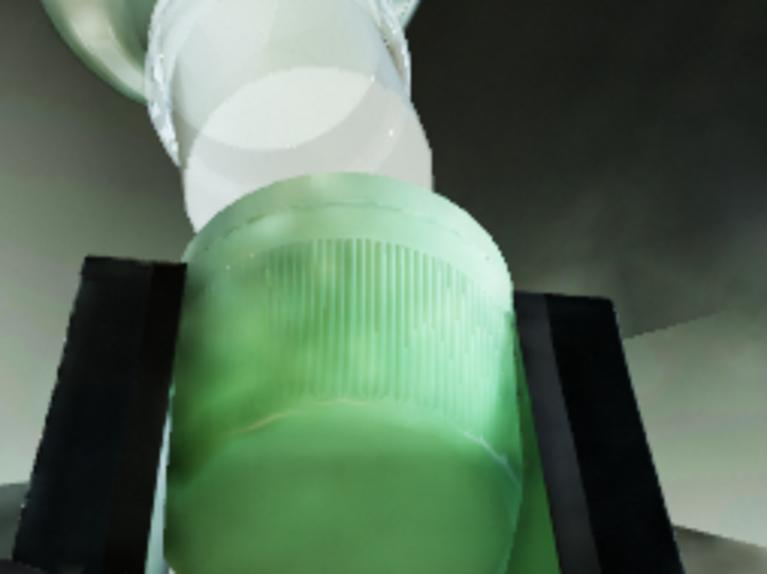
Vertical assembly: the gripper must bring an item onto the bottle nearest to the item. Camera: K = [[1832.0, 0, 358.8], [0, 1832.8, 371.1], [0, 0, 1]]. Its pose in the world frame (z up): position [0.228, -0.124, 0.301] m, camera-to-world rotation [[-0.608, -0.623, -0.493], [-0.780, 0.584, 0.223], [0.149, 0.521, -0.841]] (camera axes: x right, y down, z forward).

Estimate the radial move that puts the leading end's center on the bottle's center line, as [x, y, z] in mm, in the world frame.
[-0.1, 0.0, 0.0]

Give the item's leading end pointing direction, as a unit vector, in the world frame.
[0.08, -0.25, -0.97]

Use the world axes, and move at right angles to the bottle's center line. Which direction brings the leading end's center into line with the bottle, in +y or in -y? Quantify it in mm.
0.0 mm
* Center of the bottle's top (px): (309, 183)

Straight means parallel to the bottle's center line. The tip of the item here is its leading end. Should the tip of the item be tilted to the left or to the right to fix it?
The tip should be tilted to the left.

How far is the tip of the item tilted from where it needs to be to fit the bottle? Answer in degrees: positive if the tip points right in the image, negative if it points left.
+11°
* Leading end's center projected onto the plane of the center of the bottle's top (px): (308, 182)
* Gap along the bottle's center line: 20.6 mm
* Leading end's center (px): (343, 303)
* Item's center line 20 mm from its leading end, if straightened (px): (386, 455)

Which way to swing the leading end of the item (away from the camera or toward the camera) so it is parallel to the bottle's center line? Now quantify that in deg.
Away, 10 deg

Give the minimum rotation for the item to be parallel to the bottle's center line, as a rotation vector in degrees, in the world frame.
[14, 5, 0]
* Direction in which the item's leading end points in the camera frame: [0.00, -0.70, 0.72]
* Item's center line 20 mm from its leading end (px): (341, 507)
